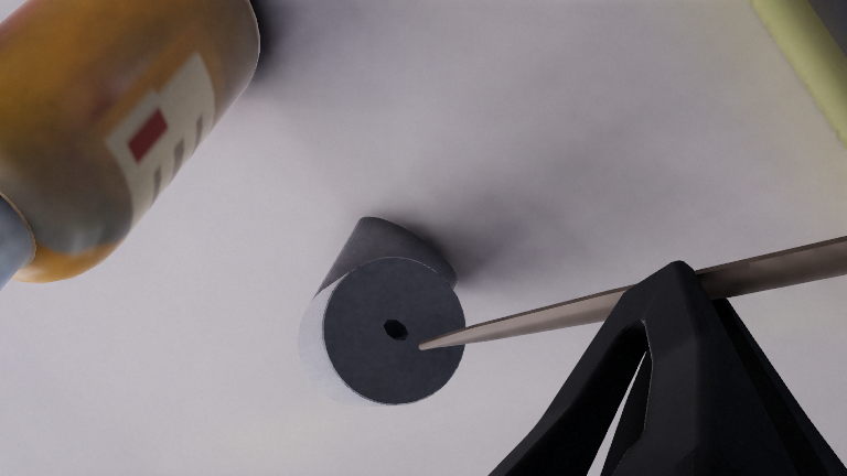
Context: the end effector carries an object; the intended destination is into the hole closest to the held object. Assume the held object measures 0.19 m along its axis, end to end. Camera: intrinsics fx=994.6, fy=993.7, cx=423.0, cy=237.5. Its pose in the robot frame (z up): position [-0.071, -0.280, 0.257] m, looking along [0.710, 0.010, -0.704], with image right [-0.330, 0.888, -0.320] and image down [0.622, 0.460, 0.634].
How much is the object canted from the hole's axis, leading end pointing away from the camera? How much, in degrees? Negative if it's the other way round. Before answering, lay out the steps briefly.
If it were straight, the object would be seen about 16° from end-on
It's seen about 25° from end-on
Its rear end leans 25 - 16 = 9° farther from the camera, so its leading end points closer to the camera
Final answer: -9
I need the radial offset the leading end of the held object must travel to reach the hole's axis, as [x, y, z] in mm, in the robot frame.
[-2.2, -6.1, -2.1]
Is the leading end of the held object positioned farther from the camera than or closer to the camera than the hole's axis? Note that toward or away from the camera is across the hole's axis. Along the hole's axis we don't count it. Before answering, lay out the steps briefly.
Leading end at [422, 345], hole at [396, 330]
Gap along the axis ≈ 14.5 mm
Pushed straight in, it lands at [409, 348]
Its miss has a component of 7.9 px farther from the camera
Scale that way ≈ 3.26 px/mm
Offset = 7.9 / 3.26 = 2.4 mm
Final answer: farther
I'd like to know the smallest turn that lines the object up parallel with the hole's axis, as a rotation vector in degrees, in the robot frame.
[4, 5, 6]
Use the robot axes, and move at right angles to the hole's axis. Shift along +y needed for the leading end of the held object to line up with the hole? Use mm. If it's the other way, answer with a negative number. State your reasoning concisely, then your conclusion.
Move down in the image ≈ -6.4 mm, along [0.44, 0.68, 0.58]
Move farther from the camera ≈ -2.4 mm, along [-0.24, 0.71, -0.66]
y: -6.4 × 0.68 + -2.4 × 0.71 = -6.1 mm
Final answer: -6.1
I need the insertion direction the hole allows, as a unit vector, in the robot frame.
[0.87, -0.15, -0.47]
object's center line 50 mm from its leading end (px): [509, 326]
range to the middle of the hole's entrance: 29.7 cm
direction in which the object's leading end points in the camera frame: [-0.41, 0.18, 0.89]
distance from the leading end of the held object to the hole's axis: 6.8 mm
